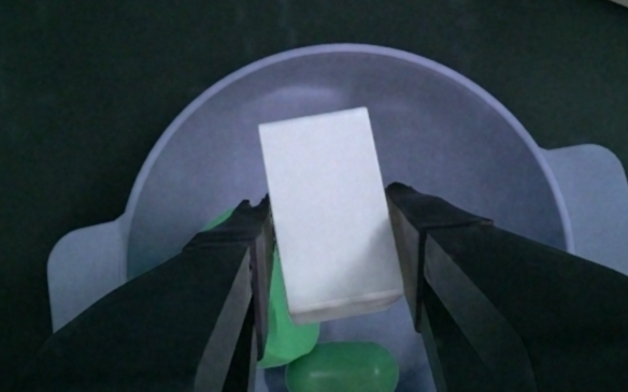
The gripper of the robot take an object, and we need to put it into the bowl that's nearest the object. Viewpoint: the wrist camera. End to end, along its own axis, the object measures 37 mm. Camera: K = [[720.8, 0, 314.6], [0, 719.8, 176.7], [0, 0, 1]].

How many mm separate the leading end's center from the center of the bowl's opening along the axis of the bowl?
Unclear from nearly end-on: roughly 17 to 37 mm. A look from the side would settle it.
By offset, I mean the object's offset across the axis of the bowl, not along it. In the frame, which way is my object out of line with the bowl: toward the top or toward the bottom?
bottom
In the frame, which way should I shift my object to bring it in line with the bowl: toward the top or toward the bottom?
top
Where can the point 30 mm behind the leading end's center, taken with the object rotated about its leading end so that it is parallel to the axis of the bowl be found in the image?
(329, 212)
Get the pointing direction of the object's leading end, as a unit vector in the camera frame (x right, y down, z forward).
[0.00, 0.26, 0.97]
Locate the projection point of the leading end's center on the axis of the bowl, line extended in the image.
(352, 237)
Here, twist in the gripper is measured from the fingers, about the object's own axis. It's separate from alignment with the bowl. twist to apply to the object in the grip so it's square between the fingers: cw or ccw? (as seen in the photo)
cw
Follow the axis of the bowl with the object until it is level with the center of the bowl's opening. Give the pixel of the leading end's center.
(324, 253)
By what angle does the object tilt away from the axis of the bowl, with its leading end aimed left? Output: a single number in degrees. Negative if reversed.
-0.4
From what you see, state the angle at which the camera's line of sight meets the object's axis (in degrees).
10.0 deg
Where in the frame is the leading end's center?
(325, 240)
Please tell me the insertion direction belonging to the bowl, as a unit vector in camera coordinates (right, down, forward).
[-0.01, 0.26, 0.97]
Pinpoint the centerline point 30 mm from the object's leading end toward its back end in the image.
(328, 212)
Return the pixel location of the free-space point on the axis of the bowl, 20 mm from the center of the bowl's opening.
(352, 237)
